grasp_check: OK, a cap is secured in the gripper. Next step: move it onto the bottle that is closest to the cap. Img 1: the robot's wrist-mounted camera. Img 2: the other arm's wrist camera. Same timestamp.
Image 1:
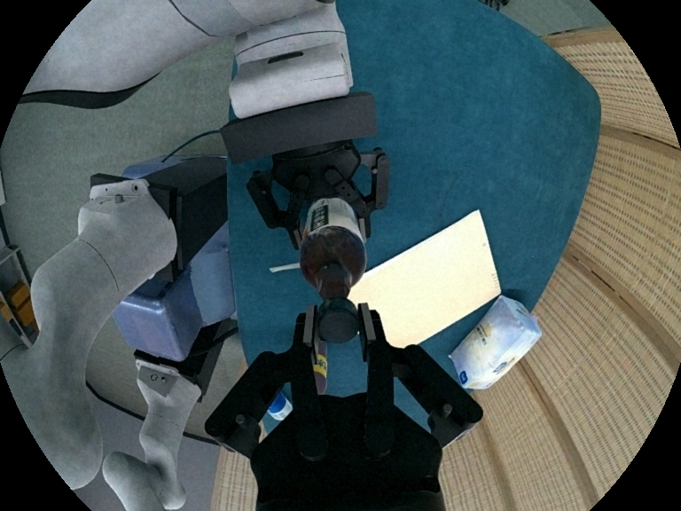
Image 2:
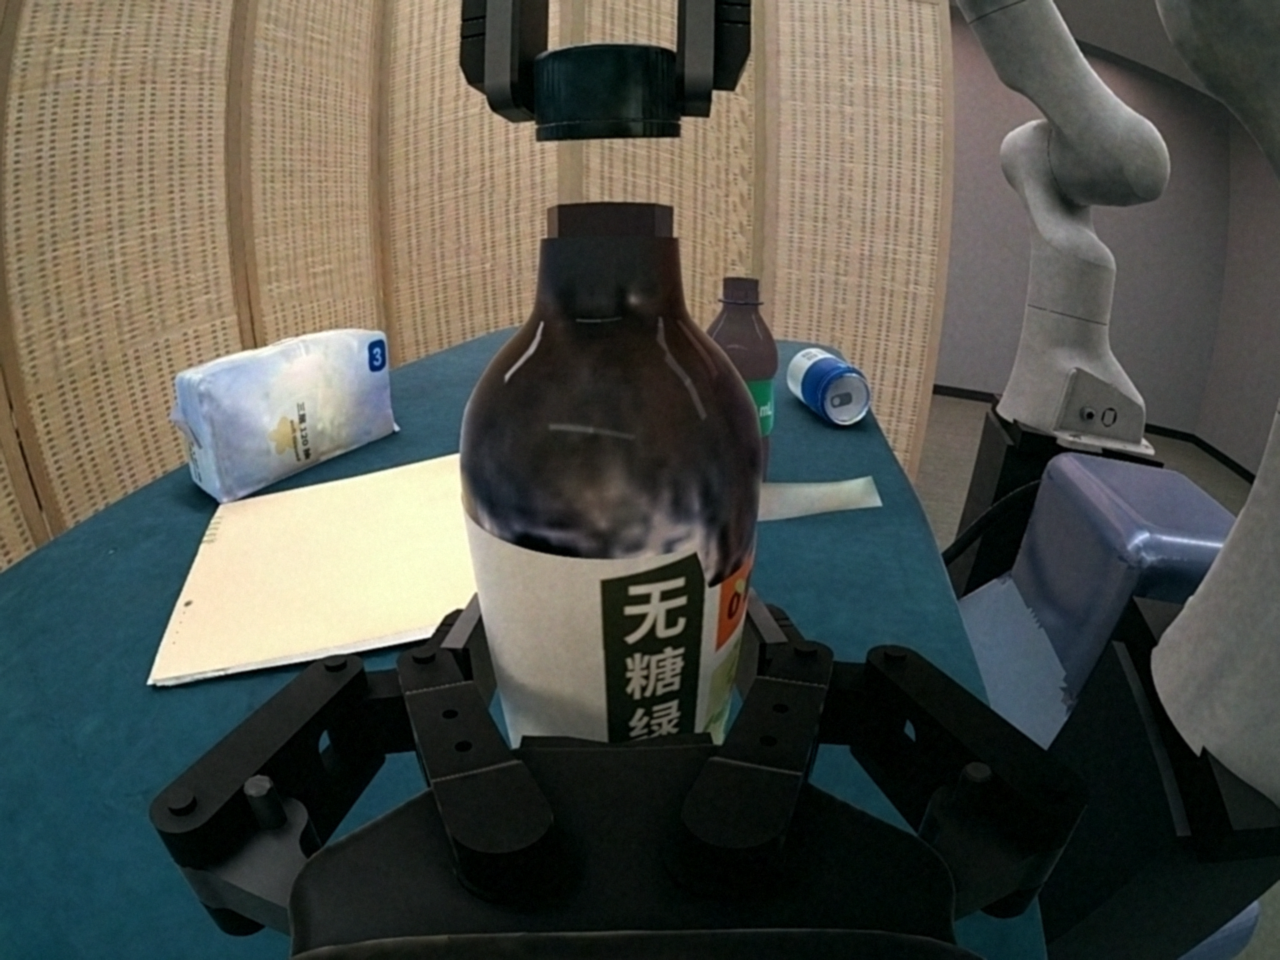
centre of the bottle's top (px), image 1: (334, 292)
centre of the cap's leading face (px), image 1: (337, 313)
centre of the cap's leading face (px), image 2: (608, 138)
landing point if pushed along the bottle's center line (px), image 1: (336, 300)
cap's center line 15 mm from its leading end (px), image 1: (338, 324)
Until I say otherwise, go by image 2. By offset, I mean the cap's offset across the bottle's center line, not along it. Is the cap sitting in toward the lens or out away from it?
out
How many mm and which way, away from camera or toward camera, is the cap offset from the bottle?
8.3 mm away from the camera.
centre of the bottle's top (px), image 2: (610, 205)
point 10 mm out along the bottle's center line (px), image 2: (610, 156)
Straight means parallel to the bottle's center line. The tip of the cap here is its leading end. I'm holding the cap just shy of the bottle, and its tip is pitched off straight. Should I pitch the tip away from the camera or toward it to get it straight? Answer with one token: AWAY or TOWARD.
TOWARD
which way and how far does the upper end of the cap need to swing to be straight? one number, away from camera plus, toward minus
+10°
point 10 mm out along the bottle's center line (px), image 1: (334, 301)
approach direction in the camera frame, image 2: [-0.01, 0.91, 0.41]
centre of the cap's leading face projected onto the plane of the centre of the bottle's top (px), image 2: (607, 208)
